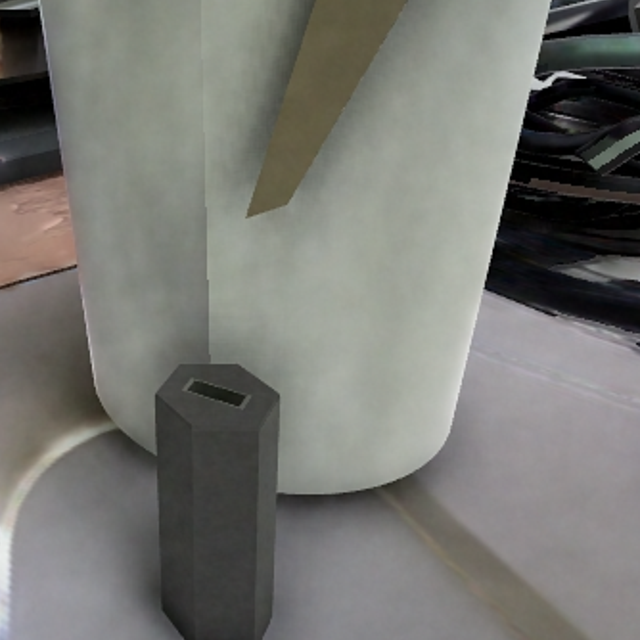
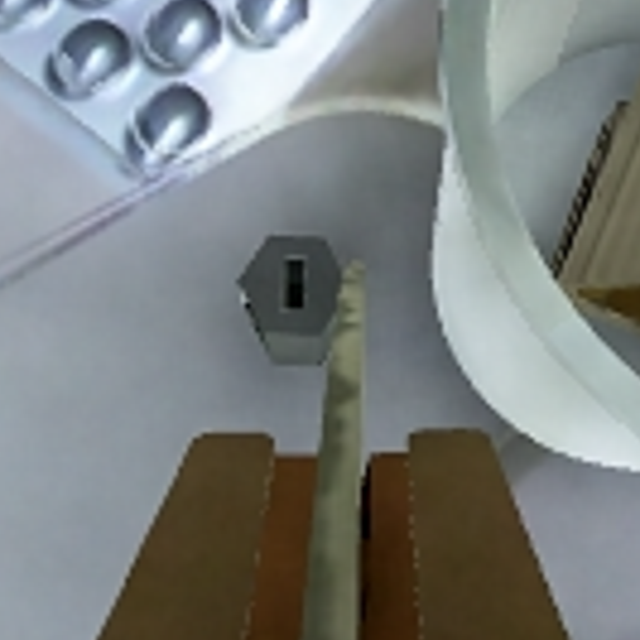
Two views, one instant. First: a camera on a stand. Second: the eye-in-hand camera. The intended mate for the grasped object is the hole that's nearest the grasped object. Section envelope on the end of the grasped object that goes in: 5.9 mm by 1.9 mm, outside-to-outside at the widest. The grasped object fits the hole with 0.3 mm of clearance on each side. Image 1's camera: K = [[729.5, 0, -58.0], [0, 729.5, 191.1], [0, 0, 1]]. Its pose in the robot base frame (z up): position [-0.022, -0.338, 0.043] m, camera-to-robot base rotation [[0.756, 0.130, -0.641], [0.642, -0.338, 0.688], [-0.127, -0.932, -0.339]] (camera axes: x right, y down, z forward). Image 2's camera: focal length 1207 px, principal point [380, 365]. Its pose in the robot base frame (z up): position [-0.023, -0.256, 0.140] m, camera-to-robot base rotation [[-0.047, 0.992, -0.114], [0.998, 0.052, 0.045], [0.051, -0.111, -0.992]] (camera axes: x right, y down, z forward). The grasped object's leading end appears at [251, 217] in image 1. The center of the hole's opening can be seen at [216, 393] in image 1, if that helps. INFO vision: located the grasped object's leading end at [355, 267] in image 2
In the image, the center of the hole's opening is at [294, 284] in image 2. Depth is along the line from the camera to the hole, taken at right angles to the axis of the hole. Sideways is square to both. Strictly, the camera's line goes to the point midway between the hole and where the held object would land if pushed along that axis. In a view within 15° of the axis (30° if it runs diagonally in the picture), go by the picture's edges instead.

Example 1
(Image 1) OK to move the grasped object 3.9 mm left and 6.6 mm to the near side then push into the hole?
Not yet. Tilt the grasped object's top 21° left and 9° to the far side, pivoting on its lower end. Roll it 4° clockwise, as seen from its top. Then make that move, and guide it straight in.
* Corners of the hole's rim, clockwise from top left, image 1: [194, 380], [246, 395], [239, 407], [186, 390]
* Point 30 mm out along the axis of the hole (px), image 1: [216, 170]
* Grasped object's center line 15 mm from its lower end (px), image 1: [306, 112]
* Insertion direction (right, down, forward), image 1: [0.13, 0.93, 0.34]
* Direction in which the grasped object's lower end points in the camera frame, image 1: [-0.17, 0.80, 0.57]
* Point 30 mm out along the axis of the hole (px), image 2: [288, 234]
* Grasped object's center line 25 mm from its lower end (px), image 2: [353, 320]
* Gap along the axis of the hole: 21.5 mm
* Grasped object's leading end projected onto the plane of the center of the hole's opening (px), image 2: [350, 298]
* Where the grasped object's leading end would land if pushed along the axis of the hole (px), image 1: [248, 366]
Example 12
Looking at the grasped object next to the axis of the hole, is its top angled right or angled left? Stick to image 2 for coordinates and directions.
Left
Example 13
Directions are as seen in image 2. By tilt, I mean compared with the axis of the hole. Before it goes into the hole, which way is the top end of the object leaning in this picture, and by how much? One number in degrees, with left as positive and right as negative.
2°
